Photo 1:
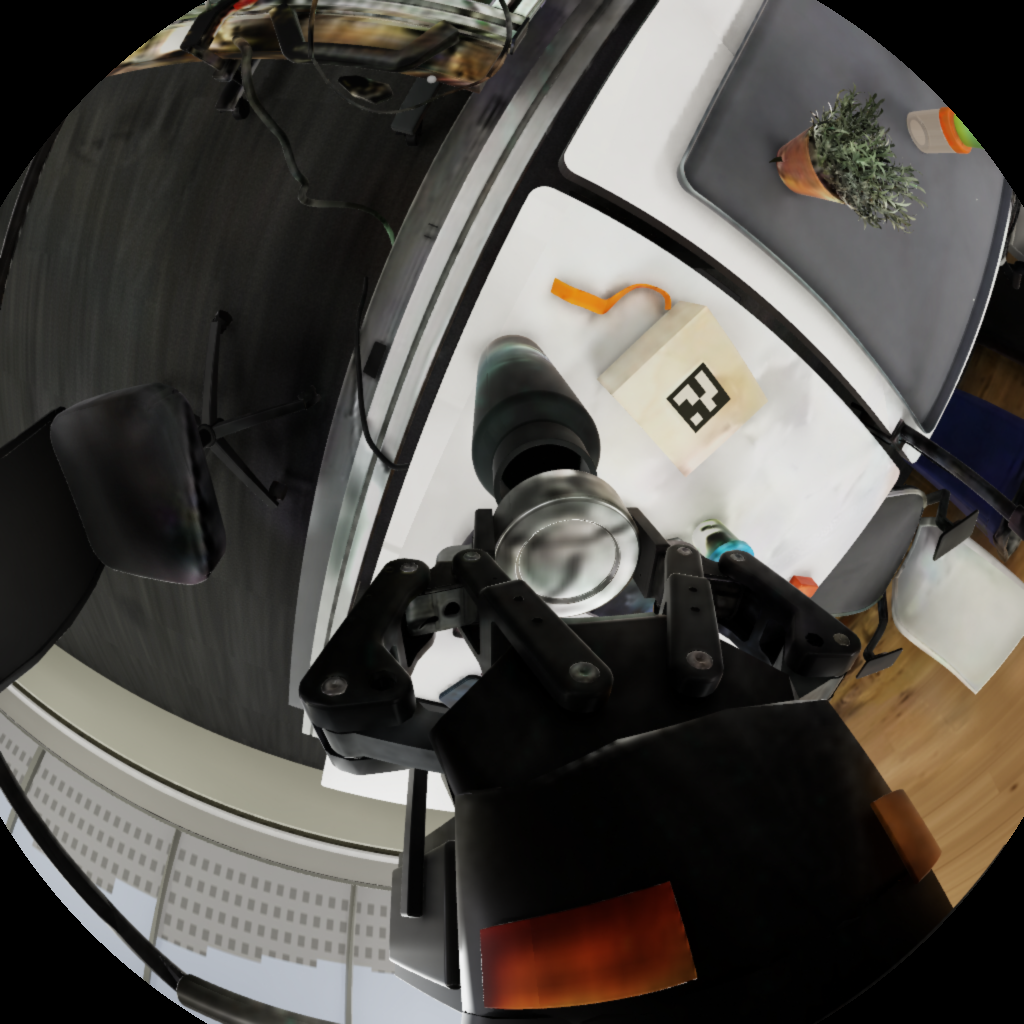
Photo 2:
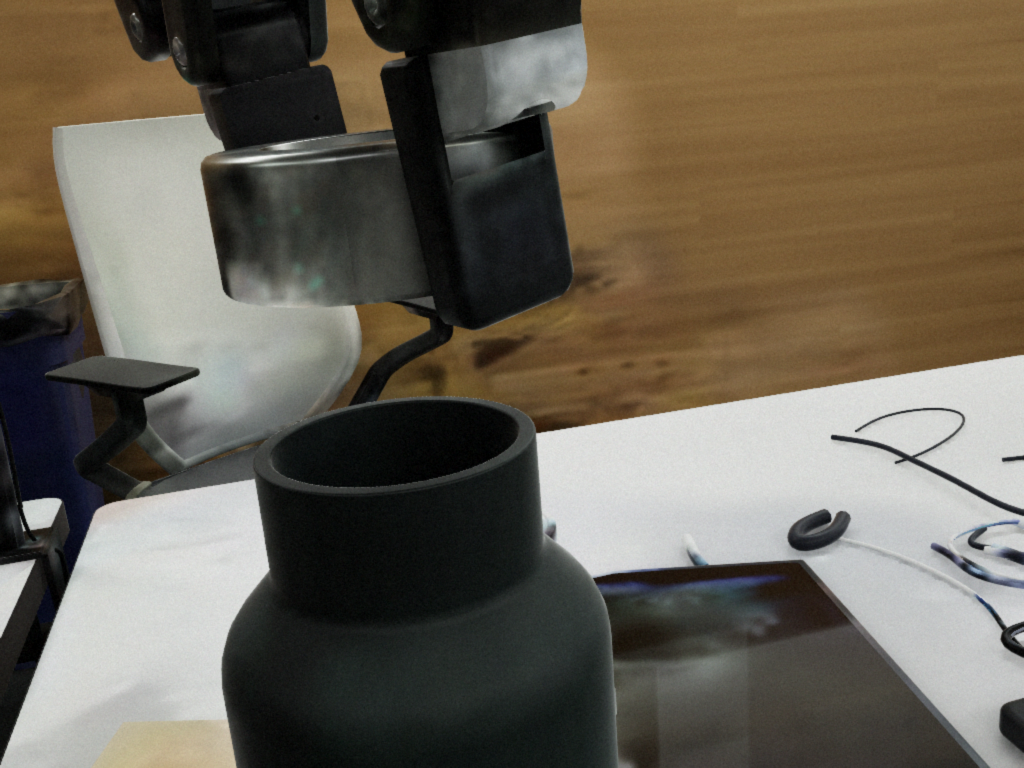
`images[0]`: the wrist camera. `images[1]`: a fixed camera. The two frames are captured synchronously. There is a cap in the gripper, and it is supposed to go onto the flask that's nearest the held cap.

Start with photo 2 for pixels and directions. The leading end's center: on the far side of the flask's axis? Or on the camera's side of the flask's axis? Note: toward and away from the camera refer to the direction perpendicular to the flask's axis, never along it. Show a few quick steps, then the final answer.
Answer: Photo 2: leading end at (395, 268), flask at (395, 438)
Photo 1: leading end at (559, 532), flask at (546, 487)
Let g be the gap along the axis, d the offset away from photo 2's camera, and s the offset to the right in photo 2
s ≈ 3.3 mm
In photo 2 it looks 28.5 mm out along the axis: 0.94 g + 0.33 d = 28.5
In photo 1 it looks 0.3 mm across the axis (right is positive): 0.68 d - 0.73 s = 0.3
Solving: g = 28.9 mm, d = 4.0 mm
=> Far side
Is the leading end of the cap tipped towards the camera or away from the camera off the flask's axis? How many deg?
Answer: 0°
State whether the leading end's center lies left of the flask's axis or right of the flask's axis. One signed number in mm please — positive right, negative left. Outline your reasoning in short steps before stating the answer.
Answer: Leading end at (395, 268), flask at (395, 438)
Gap along the axis ≈ 28.7 mm
Pushed straight on, it lands at (413, 428)
Its miss has a component of 19.0 px right
Scale that way ≈ 5.74 px/mm
Offset = 19.0 / 5.74 = 3.3 mm
=> 3.3
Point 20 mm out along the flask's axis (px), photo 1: (552, 510)
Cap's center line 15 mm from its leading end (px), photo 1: (565, 553)
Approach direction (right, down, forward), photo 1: [-0.06, -0.53, 0.85]
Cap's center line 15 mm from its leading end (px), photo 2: (383, 178)
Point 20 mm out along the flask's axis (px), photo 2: (382, 325)
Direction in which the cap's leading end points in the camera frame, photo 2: [0.10, 0.95, 0.29]
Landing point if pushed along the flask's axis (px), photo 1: (549, 496)
